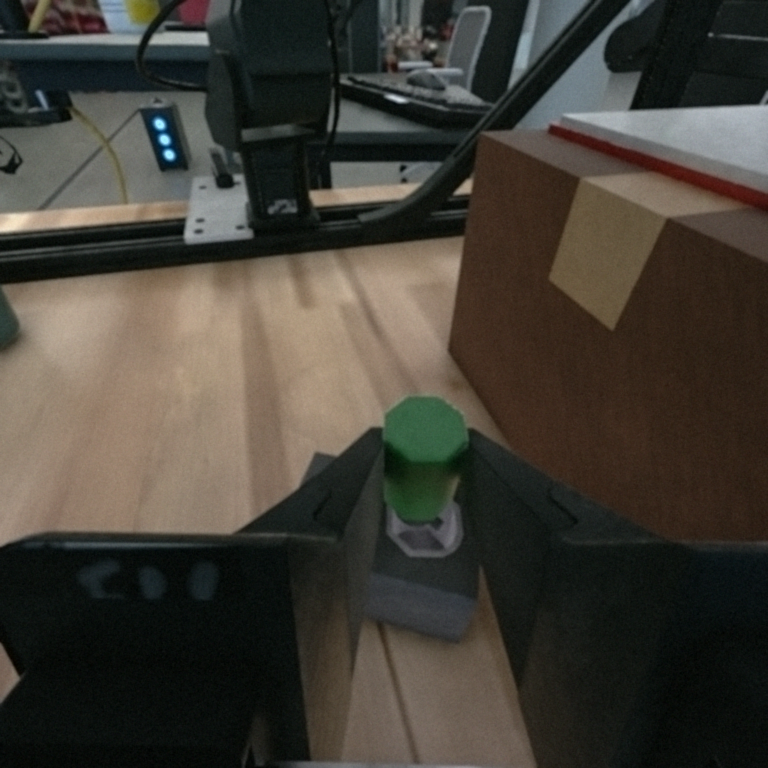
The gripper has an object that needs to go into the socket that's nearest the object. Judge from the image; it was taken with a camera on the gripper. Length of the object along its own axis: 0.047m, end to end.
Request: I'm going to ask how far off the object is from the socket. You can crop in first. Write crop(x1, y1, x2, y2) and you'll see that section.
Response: crop(270, 350, 540, 620)
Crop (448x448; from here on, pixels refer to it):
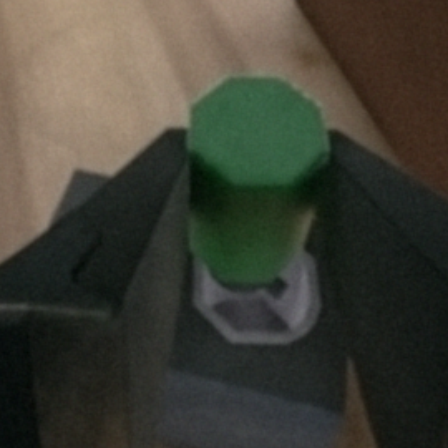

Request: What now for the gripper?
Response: Tilt the object's top 6° away from the viewer, pivoting on its bottom. Move the object 0.0034 m to the right and 0.0015 m toward the viewer. Then slide it straight in.

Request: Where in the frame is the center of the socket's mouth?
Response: (255, 281)

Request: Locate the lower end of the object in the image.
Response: (240, 263)

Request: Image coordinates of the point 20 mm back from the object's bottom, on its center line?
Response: (246, 214)

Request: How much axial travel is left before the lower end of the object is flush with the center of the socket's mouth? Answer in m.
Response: 0.0033 m

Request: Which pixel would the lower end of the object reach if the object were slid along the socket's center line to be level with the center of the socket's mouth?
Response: (239, 271)
